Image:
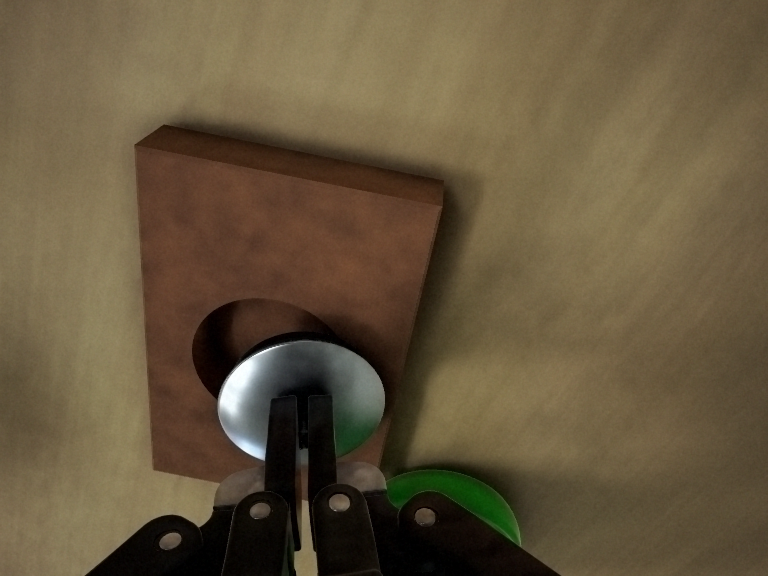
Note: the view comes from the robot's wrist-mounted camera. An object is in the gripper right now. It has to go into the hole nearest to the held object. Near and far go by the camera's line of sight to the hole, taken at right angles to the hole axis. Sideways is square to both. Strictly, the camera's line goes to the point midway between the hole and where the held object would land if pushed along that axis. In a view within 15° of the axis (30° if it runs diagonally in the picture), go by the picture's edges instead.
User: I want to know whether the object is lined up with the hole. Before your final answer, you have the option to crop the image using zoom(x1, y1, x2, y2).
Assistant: zoom(80, 126, 530, 576)
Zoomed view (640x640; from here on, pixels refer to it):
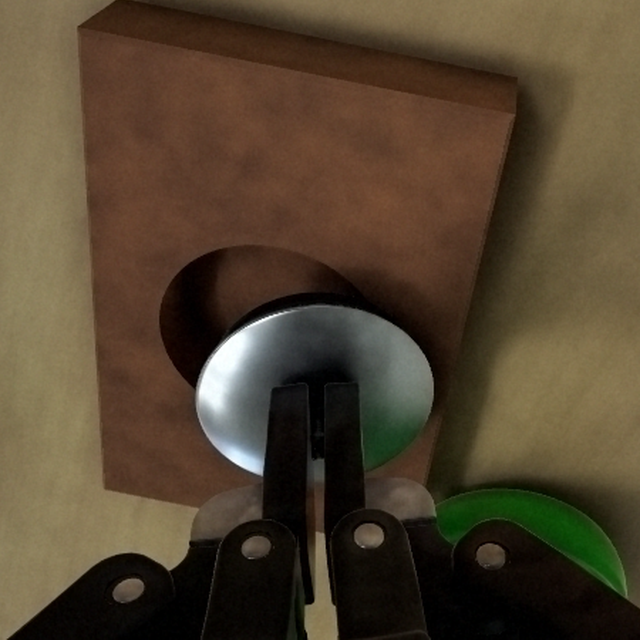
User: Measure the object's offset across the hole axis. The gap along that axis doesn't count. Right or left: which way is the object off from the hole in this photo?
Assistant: It's off to the right.
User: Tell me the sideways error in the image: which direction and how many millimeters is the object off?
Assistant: Right, 12 mm
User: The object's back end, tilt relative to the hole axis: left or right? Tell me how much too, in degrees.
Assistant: 13° right
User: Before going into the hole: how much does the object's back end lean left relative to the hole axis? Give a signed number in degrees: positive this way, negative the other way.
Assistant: -13
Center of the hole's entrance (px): x=272, y=342
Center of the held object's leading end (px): x=316, y=374
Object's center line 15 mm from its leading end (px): x=317, y=422
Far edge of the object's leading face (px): x=289, y=447
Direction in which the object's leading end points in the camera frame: [-0.13, -0.52, 0.84]
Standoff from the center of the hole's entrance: 5 mm
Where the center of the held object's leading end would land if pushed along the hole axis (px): x=321, y=359
